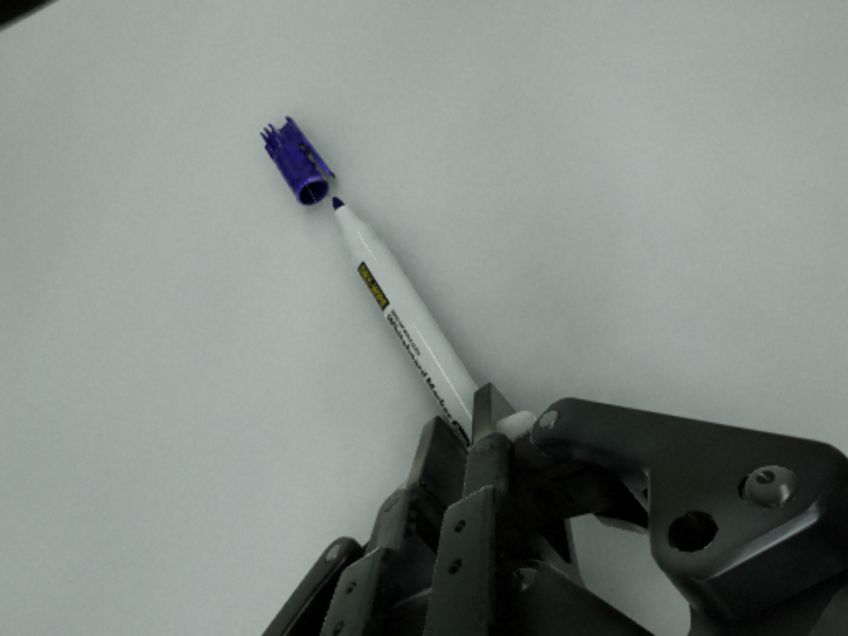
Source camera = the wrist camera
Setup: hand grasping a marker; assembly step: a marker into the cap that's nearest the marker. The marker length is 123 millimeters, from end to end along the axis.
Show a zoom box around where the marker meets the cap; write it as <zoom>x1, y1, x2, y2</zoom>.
<zoom>230, 140, 400, 310</zoom>
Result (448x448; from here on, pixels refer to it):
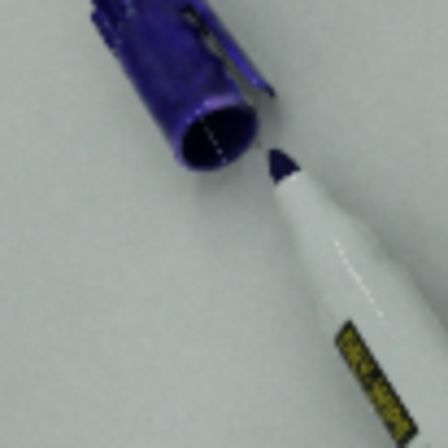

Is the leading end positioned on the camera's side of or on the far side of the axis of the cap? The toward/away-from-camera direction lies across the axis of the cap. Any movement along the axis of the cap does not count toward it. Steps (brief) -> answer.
Leading end at (271, 150), cap at (217, 137)
Gap along the axis ≈ 12.5 mm
Pushed straight in, it lands at (235, 95)
Its miss has a component of 26.5 px towards the camera
Scale that way ≈ 4.17 px/mm
Offset = 26.5 / 4.17 = 6.4 mm
=> camera's side

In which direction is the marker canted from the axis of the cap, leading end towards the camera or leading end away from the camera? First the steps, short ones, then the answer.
If it were straight, the marker would be seen about 53° from end-on
It's seen about 57° from end-on
Its rear end leans 57 - 53 = 4° away from the camera, so its leading end points towards the camera
=> towards
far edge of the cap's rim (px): (232, 159)
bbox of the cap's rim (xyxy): [180, 106, 254, 168]
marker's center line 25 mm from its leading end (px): (349, 275)
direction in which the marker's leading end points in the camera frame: [-0.52, -0.81, 0.26]
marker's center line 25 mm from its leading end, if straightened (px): (349, 269)
